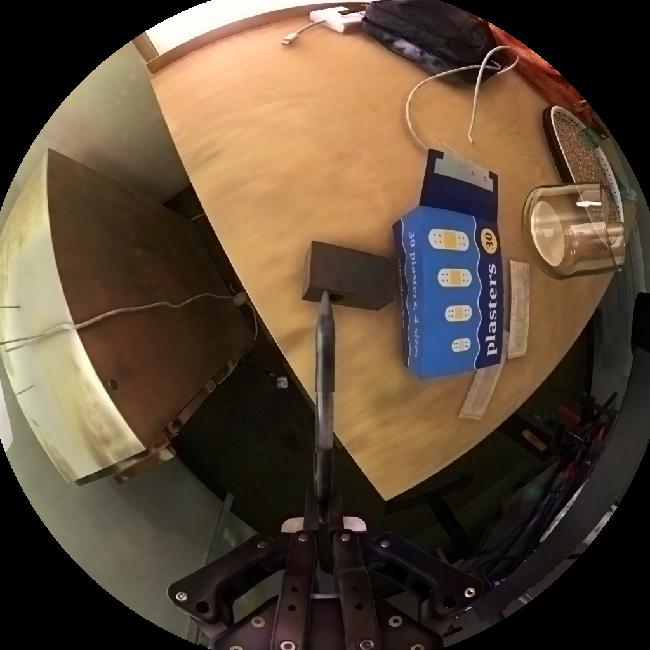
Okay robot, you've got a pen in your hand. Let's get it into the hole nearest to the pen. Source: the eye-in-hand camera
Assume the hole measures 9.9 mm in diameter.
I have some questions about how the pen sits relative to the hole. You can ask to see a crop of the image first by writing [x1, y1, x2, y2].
[270, 250, 370, 350]
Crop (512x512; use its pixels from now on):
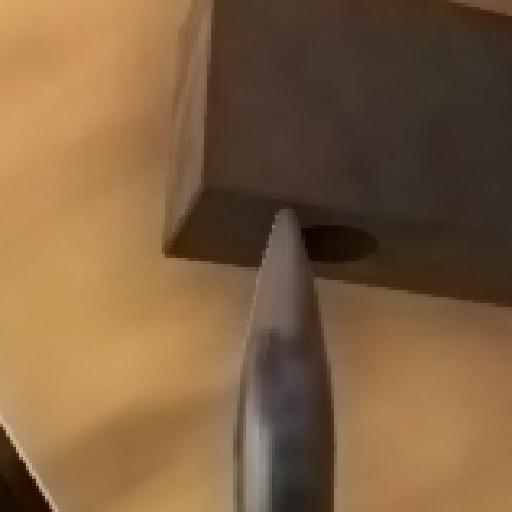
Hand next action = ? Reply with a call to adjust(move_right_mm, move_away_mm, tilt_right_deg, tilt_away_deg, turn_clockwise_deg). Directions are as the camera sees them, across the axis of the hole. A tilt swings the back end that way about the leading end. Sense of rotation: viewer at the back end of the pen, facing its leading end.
adjust(4.7, 9.4, -1, -16, 0)
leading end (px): (286, 209)
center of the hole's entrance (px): (331, 244)
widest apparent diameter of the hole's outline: 94 px
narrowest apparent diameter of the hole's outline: 38 px
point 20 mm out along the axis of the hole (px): (329, 428)
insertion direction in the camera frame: [0.02, -0.95, 0.30]
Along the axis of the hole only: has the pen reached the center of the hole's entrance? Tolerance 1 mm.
yes
